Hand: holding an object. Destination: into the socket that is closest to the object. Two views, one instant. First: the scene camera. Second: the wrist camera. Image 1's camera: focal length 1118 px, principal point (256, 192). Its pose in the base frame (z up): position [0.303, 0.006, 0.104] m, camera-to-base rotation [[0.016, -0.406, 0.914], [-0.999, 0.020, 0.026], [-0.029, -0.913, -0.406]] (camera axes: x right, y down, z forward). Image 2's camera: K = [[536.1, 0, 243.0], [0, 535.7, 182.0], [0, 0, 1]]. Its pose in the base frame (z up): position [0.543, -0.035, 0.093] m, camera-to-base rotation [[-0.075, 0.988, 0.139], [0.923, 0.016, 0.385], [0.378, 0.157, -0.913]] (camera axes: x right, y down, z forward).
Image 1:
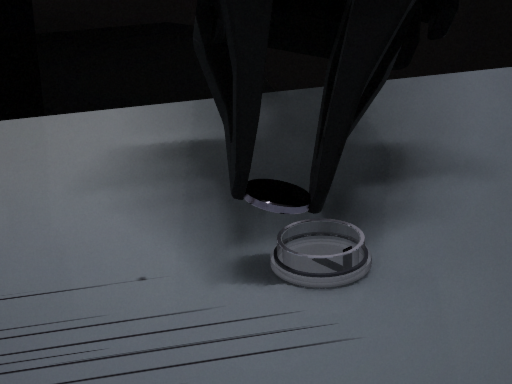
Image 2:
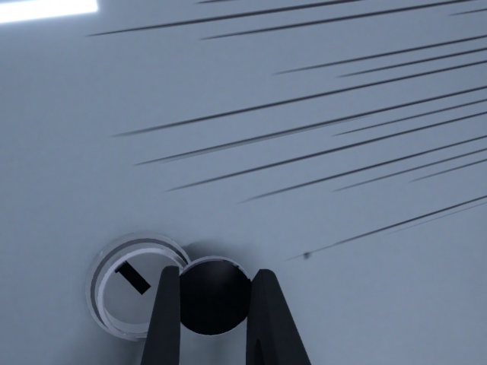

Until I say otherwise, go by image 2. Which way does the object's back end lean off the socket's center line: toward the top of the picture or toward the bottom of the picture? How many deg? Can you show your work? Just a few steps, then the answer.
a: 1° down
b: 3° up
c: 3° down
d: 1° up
Leading end at (211, 293)
10 mm back along its center line: (216, 311)
If it were straight, that would be at (225, 308)
The difference has a component of 1.9 px toward the bottom of the picture
At about 4.14 px/mm, that's 1.9 / 4.14 = 0.5 mm
Its back end leans asin(0.5 / 10) = 3° that way, so its leading end points toward the top of the picture
Answer: c
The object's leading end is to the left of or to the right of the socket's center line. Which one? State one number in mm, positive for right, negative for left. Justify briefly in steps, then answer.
Leading end at (211, 293), socket at (147, 295)
Gap along the axis ≈ 13.6 mm
Pushed straight in, it lands at (195, 275)
Its miss has a component of 48.5 px right
Scale that way ≈ 3.72 px/mm
Offset = 48.5 / 3.72 = 13.0 mm
Answer: 13.0
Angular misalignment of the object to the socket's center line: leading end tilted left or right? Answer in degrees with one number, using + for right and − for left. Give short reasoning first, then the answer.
Leading end at (211, 293)
10 mm back along its center line: (216, 311)
If it were straight, that would be at (225, 308)
The difference has a component of 8.9 px left
At about 4.18 px/mm, that's 8.9 / 4.18 = 2.1 mm
Its back end leans asin(2.1 / 10) = 12° that way, so its leading end points right
Answer: 12
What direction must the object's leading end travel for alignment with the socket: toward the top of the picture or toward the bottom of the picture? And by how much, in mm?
3.6 mm down
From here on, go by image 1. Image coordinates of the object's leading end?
(275, 202)
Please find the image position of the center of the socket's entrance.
(320, 237)
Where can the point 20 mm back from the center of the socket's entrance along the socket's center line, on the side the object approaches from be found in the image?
(320, 173)
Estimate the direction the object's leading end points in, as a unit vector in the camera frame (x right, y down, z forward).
[-0.18, 0.92, 0.34]
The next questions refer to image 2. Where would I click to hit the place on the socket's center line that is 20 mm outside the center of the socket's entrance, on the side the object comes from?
(166, 325)
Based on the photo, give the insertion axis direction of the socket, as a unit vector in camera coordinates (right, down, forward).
[-0.38, -0.16, 0.91]
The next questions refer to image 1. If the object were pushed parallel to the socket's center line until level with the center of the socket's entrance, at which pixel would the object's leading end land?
(276, 245)
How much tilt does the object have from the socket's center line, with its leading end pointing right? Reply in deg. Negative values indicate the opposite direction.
-12
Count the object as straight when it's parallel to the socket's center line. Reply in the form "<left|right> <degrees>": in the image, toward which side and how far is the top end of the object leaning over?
right 12
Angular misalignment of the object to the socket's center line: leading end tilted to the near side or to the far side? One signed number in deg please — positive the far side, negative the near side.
-4
